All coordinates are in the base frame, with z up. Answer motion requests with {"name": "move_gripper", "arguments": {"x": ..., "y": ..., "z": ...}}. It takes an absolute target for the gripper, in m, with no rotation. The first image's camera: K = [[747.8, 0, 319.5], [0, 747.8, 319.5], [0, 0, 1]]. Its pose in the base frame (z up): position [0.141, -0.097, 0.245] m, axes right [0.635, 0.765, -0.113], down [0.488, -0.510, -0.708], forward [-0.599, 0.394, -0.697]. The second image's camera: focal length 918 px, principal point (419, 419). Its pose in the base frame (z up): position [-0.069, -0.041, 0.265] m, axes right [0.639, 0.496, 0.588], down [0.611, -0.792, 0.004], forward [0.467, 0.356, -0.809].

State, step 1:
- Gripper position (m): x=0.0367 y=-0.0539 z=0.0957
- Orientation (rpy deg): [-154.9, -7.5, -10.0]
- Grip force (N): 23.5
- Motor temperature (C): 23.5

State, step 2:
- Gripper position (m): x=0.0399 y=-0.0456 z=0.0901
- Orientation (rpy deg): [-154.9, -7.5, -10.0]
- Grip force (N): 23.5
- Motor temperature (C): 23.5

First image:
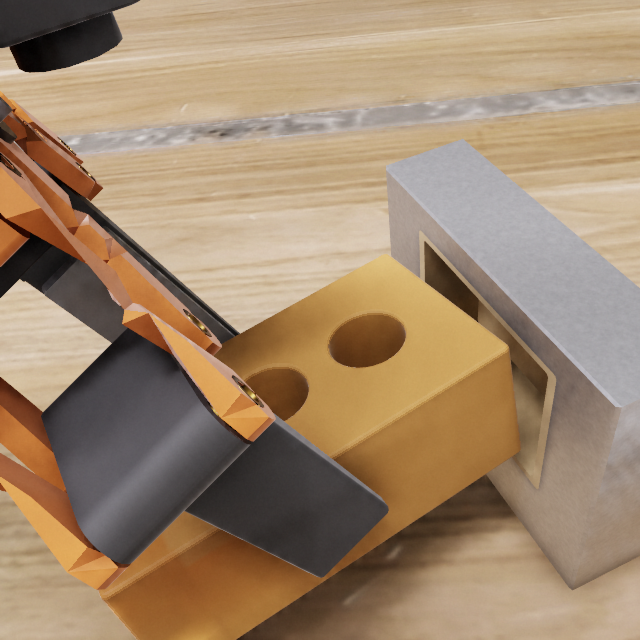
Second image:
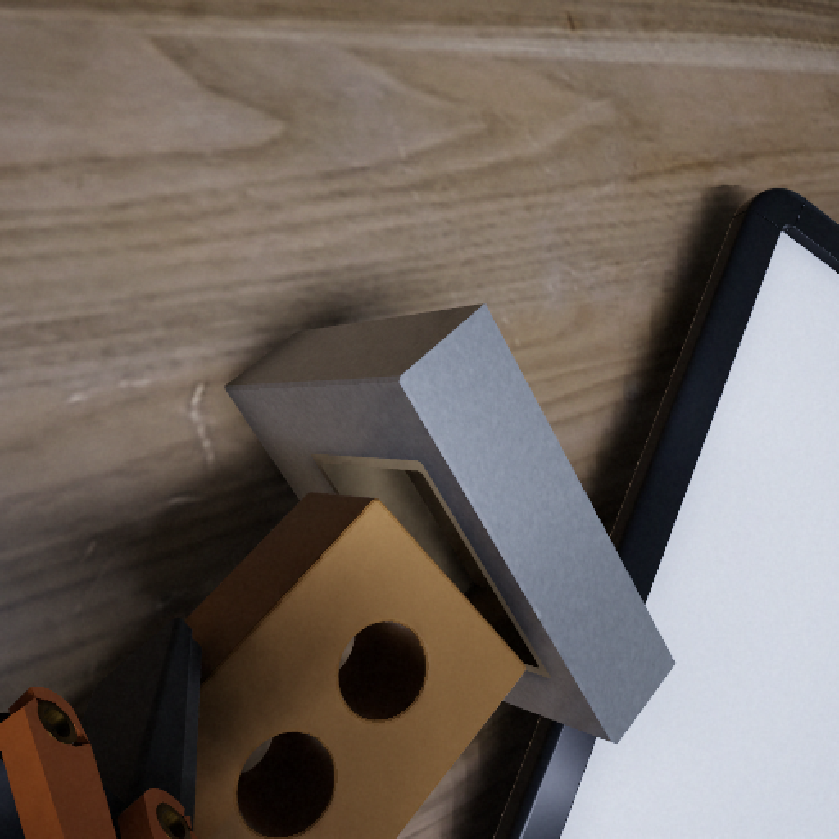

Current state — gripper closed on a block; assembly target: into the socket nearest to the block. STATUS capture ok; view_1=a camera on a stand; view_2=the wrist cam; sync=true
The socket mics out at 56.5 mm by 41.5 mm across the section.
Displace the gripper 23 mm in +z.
{"name": "move_gripper", "arguments": {"x": 0.0399, "y": -0.0456, "z": 0.1131}}
